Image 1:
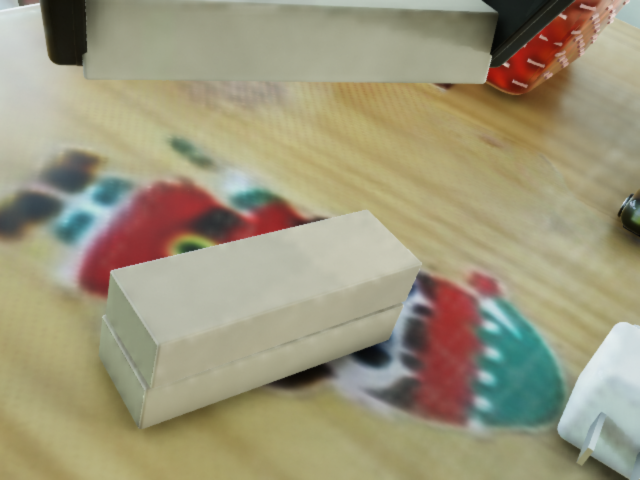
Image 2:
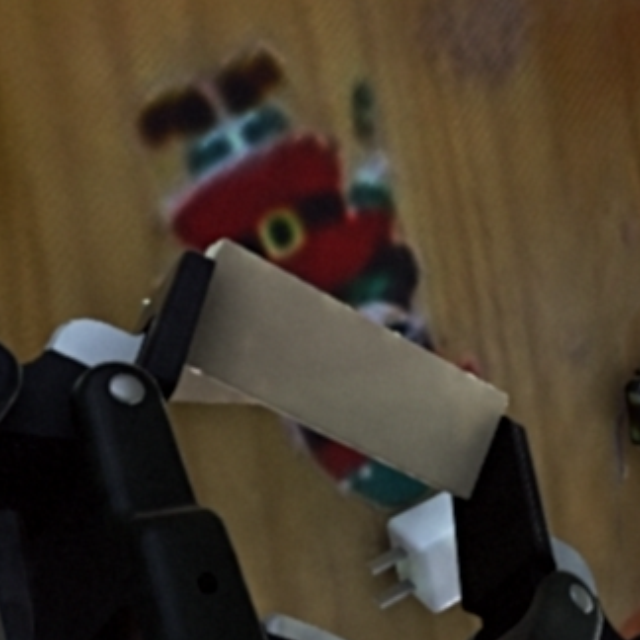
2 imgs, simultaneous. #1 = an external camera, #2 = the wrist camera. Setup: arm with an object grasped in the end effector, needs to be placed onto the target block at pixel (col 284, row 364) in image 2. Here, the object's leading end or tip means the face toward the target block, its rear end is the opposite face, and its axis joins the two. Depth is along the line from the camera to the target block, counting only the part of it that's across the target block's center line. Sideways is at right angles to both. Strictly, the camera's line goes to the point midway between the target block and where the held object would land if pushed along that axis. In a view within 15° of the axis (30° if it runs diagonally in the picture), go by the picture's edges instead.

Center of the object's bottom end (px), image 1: (285, 58)
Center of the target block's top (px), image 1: (280, 265)
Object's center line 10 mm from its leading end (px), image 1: (290, 6)
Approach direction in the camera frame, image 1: [-0.25, 0.76, 0.60]
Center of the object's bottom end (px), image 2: (331, 374)
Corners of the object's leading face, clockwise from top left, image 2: (210, 245), (478, 392), (440, 490), (150, 351)
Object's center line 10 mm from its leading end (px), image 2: (347, 375)
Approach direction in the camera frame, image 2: [-0.48, -0.01, 0.88]
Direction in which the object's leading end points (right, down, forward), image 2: [-0.44, 0.14, 0.89]
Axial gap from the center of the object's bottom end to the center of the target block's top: 51.7 mm
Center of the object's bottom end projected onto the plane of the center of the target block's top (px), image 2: (261, 340)
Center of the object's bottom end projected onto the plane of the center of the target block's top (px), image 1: (237, 256)
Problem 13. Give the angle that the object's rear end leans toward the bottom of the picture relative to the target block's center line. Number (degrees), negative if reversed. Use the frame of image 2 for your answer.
-7
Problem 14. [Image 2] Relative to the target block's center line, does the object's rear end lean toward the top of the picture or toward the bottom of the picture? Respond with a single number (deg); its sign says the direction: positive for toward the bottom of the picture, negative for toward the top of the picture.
-7
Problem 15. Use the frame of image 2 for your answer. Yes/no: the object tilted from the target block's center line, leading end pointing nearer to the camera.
No
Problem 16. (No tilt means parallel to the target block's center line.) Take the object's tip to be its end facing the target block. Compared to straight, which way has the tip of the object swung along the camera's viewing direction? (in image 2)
Away from the camera
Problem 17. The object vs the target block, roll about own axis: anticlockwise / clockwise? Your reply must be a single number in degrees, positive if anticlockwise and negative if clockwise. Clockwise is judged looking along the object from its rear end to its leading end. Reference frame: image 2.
-22
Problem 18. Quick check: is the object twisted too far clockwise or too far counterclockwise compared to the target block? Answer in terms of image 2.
clockwise
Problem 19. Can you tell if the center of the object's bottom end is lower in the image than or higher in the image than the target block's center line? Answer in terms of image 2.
Higher
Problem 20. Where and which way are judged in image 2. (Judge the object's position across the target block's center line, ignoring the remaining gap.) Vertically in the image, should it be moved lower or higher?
Lower
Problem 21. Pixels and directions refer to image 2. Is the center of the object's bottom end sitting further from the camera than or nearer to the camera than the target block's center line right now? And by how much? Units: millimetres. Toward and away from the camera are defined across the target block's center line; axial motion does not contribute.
9.9 mm nearer
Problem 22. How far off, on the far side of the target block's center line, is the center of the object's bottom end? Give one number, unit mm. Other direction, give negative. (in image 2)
-9.9
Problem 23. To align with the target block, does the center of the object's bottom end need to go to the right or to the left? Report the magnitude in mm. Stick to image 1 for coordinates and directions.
10.3 mm right
